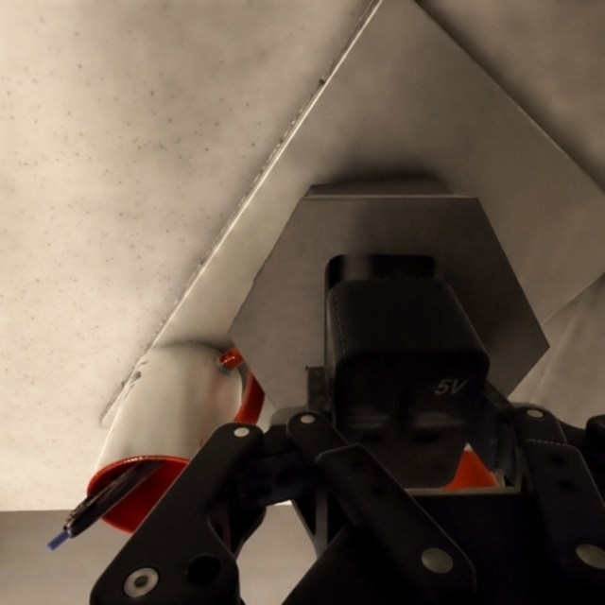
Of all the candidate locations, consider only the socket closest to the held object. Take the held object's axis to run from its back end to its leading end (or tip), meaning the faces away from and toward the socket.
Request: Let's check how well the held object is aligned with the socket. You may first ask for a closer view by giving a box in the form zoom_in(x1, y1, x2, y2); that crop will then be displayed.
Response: zoom_in(250, 170, 580, 500)
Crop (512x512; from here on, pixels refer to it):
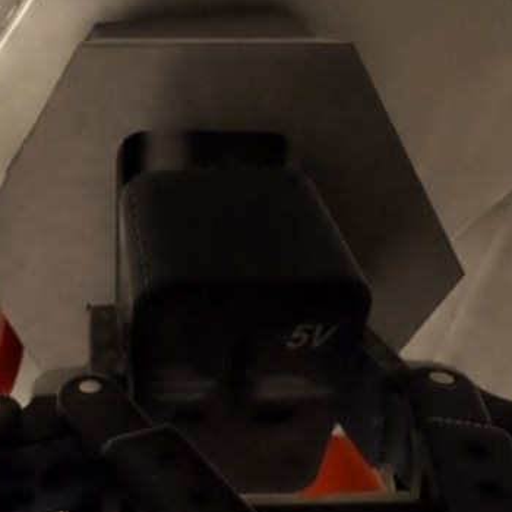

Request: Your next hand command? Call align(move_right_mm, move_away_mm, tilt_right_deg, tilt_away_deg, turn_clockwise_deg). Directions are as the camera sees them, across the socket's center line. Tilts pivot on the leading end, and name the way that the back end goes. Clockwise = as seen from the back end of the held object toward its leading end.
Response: align(-0.6, 0.3, -6, -21, 0)

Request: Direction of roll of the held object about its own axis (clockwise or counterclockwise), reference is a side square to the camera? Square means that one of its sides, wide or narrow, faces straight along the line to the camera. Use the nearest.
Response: Clockwise

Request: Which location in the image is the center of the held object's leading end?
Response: (206, 284)

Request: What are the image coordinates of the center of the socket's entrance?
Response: (202, 263)

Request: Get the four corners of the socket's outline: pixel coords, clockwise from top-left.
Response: (116, 129), (302, 132), (281, 388), (114, 376)

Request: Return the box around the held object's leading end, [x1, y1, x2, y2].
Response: [118, 164, 318, 378]

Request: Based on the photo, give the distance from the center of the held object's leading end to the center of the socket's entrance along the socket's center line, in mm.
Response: 18

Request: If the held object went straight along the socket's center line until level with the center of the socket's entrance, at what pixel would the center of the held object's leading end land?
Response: (203, 262)

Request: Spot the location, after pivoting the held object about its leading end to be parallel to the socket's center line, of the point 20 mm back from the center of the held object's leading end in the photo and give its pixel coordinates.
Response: (209, 316)
